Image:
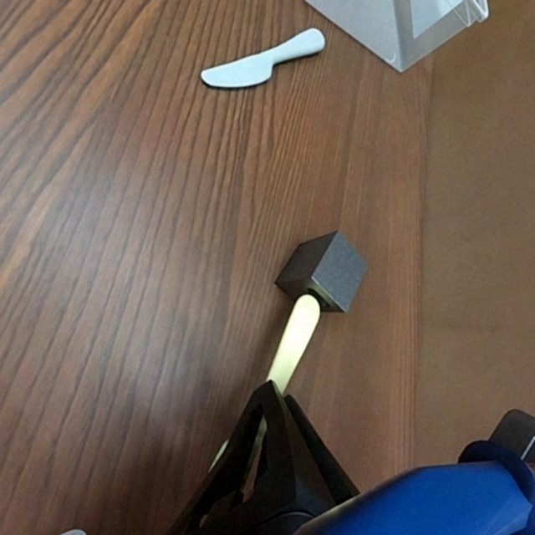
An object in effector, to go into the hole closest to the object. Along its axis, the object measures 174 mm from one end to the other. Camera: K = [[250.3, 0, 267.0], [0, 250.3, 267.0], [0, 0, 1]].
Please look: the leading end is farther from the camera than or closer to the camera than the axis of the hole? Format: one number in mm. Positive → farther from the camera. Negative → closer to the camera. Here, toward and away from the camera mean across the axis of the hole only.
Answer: 5
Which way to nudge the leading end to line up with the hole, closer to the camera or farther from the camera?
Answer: Closer
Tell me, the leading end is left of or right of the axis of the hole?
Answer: Left
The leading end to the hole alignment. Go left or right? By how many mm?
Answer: Right, 4 mm
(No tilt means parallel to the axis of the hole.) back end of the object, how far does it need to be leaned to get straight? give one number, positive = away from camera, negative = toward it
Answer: +8°
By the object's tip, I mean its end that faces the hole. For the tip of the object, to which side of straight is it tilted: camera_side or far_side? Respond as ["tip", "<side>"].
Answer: ["tip", "far_side"]
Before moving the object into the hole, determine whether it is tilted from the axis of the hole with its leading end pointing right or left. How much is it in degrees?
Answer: Left, 5°
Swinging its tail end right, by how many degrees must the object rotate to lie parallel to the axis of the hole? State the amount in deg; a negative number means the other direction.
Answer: -5
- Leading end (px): (312, 298)
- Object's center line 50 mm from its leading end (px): (287, 357)
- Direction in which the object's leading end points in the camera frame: [0.43, -0.70, 0.57]
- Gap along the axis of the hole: 0 mm
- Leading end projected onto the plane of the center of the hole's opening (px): (312, 298)
